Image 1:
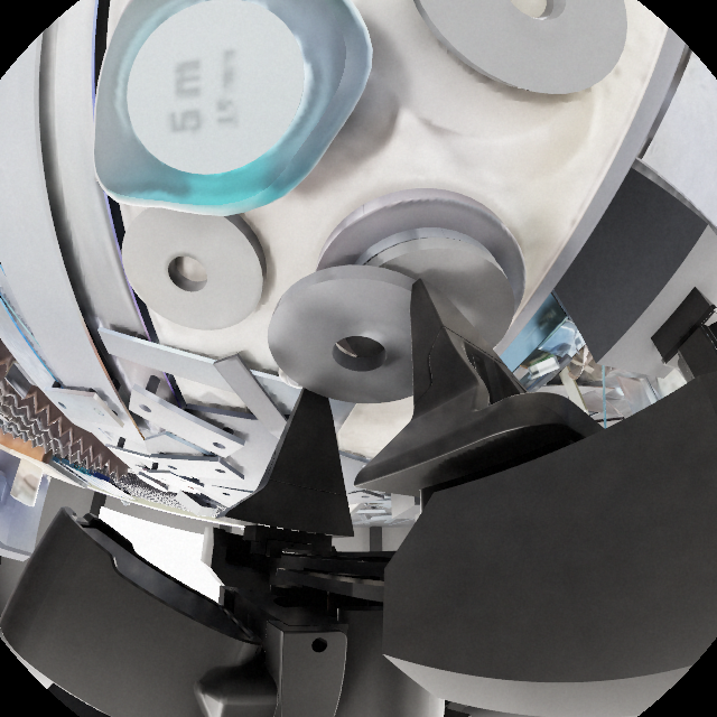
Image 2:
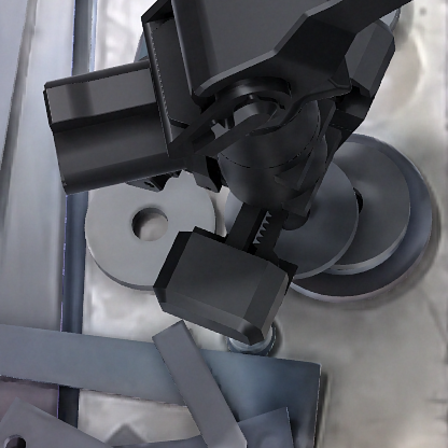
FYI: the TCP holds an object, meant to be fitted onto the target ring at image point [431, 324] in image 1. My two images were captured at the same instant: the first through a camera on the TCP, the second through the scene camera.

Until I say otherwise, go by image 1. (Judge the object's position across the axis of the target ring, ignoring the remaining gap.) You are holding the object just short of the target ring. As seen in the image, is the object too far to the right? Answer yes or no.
No
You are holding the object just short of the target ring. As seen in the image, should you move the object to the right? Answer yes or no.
Yes
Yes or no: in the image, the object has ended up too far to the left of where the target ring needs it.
Yes
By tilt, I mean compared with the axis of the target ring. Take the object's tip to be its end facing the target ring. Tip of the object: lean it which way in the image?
Left
